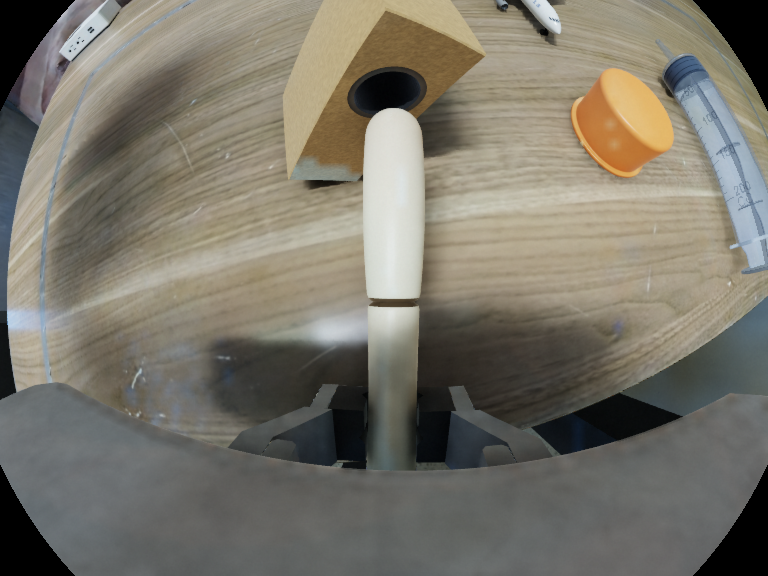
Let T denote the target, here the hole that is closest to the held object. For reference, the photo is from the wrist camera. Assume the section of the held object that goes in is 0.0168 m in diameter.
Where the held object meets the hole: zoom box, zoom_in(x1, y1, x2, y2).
zoom_in(230, 30, 590, 390)
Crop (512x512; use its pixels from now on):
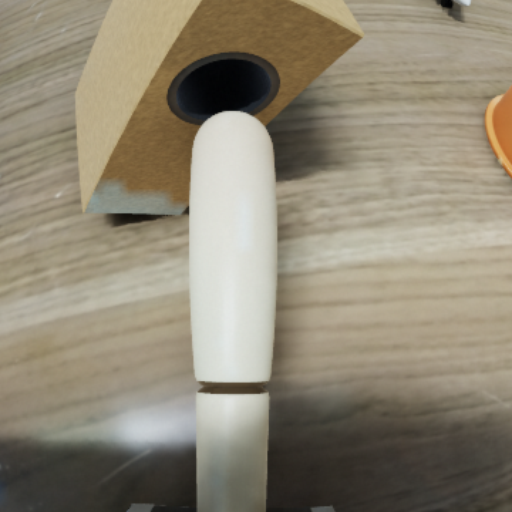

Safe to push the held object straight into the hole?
Not yet. Tilt the held object's tail end 12° to the right and 3° toward the viewer, pivoting on its leading end. Then push it straight in.
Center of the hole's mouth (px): [224, 92]
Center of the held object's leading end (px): [232, 117]
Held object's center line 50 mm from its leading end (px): [232, 356]
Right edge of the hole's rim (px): [271, 81]
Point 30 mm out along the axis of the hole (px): [255, 207]
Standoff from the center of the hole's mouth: 8 mm
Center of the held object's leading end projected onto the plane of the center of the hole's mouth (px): [225, 92]
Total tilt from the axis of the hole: 13°
